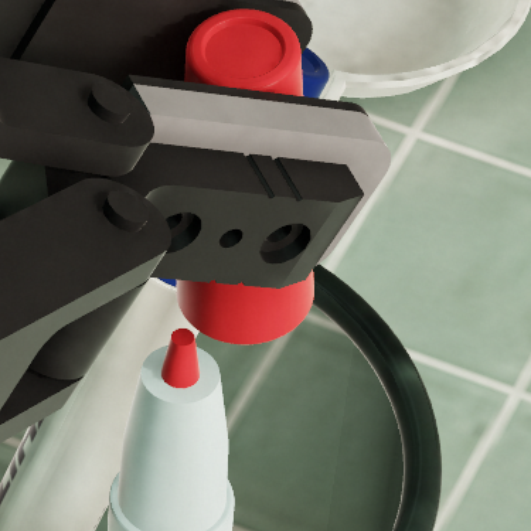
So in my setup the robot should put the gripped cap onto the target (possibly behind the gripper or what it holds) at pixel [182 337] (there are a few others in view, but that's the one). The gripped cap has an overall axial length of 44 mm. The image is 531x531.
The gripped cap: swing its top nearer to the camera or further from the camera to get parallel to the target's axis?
Further
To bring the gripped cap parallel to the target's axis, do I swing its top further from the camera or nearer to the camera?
Further
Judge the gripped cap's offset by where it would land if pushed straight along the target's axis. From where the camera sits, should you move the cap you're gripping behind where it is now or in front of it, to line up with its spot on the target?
In front
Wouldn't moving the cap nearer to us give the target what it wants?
Yes
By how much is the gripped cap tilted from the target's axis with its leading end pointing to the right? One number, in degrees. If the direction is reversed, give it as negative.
3
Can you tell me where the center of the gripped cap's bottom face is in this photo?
(245, 292)
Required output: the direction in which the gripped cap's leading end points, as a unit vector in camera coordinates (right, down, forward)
[0.04, 0.64, 0.77]
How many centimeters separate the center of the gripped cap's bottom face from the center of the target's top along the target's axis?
0.5 cm
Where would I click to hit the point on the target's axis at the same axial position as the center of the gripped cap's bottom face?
(184, 310)
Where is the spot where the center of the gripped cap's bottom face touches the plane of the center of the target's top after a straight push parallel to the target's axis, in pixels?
(242, 319)
